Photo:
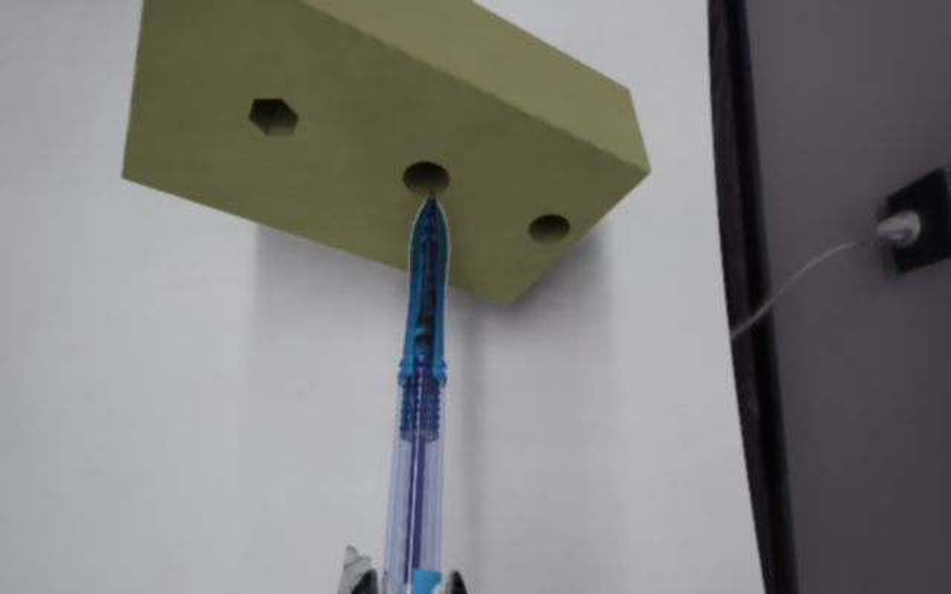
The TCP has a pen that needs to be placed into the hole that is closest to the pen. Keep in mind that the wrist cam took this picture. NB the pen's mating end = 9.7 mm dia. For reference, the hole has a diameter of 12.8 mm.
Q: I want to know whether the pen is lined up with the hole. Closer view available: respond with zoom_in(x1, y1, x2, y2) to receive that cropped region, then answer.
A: zoom_in(330, 90, 540, 300)
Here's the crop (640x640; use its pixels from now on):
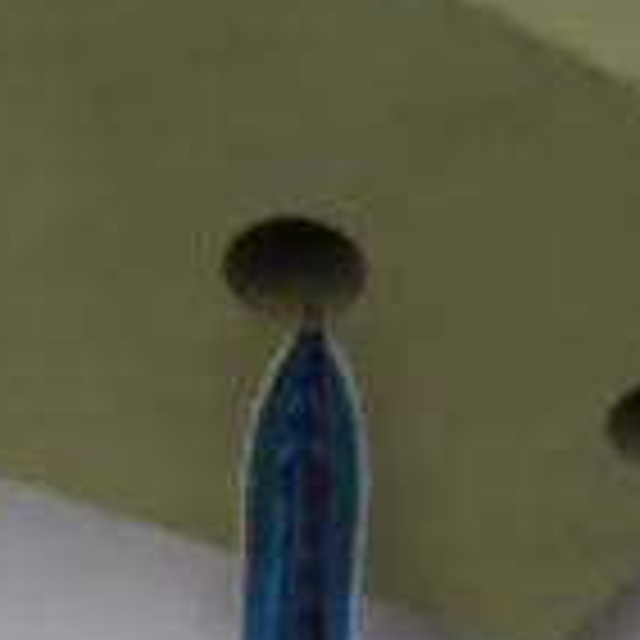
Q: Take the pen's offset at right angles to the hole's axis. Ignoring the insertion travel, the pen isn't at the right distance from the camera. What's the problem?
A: It's too close to the camera.
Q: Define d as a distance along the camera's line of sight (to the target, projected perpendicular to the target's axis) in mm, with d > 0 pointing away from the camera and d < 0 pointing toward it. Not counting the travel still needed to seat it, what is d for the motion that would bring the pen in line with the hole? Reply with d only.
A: 3.7
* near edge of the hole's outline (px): (296, 217)
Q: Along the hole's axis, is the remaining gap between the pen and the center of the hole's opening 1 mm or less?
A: no
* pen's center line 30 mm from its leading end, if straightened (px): (301, 579)
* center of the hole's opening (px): (294, 271)
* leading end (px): (313, 300)
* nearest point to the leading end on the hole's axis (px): (291, 330)
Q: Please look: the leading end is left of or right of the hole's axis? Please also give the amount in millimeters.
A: right, 1.8 mm
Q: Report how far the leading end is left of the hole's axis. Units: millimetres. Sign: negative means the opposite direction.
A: -1.8
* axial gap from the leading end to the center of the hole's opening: 7.3 mm
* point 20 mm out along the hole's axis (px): (285, 439)
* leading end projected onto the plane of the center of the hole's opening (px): (316, 242)
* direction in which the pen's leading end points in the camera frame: [0.00, -0.82, 0.57]
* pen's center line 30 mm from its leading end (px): (298, 583)
